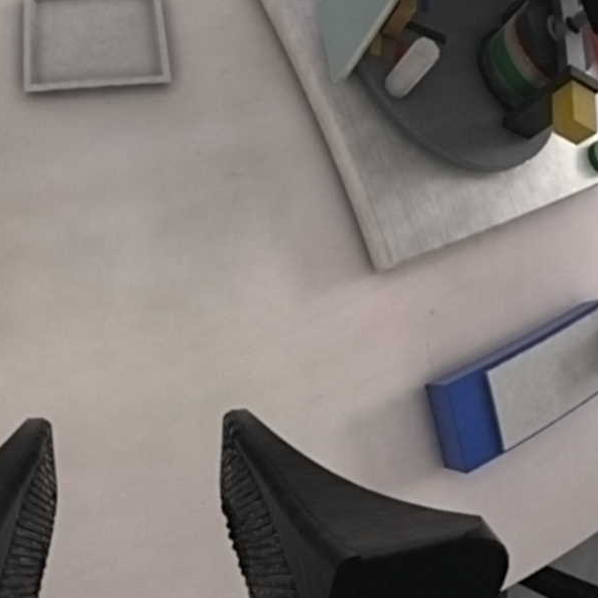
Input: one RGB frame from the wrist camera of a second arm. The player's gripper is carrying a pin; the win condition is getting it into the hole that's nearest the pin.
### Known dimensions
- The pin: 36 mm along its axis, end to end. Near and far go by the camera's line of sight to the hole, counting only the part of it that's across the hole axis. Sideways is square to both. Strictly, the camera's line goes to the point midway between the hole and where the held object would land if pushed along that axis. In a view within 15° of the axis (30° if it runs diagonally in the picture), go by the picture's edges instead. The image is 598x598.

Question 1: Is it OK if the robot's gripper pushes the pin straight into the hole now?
No. Tilt the pin's upper end 8.2° up in the image, pivoting on its lower end. Then guide it straight in.
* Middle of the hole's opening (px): (572, 25)
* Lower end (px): (575, 23)
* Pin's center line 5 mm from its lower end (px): (580, 19)
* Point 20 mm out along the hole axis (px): (592, 6)
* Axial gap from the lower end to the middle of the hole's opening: 2.3 mm
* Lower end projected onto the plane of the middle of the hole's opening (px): (572, 25)
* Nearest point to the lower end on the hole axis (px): (574, 22)
